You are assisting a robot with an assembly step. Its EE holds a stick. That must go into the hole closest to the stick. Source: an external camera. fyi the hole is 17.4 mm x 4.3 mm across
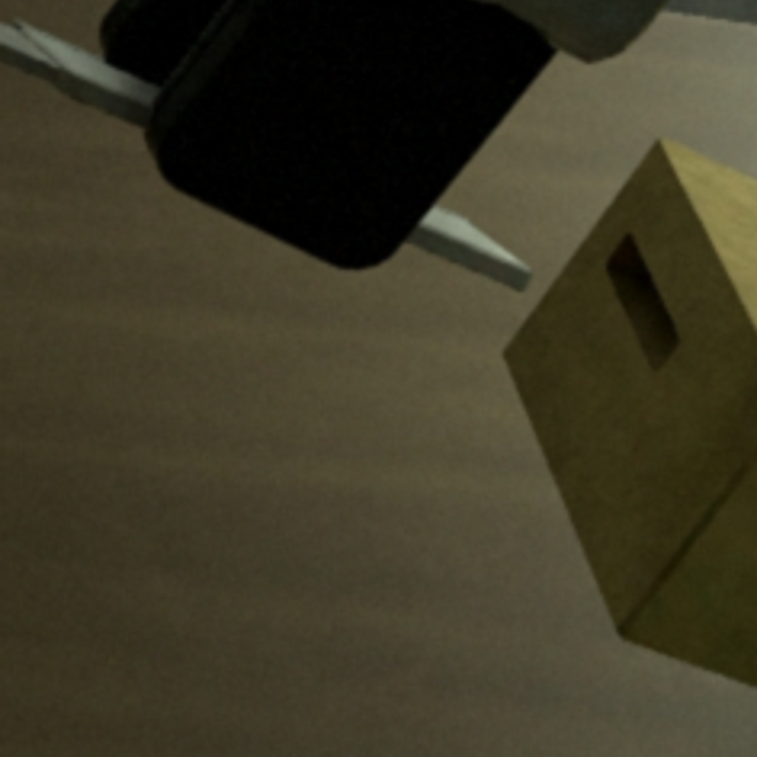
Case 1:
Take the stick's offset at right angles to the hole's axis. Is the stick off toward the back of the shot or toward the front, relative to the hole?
Toward the front

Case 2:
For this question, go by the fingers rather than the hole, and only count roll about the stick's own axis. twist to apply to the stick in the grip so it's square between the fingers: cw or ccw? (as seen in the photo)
cw

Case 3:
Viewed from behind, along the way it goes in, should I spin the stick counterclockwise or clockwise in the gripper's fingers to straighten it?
clockwise

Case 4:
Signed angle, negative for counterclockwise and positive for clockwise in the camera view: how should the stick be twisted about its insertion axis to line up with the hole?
17°

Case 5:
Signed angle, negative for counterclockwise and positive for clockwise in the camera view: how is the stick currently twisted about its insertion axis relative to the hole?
-17°

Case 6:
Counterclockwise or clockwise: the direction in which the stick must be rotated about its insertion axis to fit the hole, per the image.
clockwise

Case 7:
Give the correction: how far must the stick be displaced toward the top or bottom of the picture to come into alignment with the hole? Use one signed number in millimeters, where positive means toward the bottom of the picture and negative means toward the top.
-1.4 mm
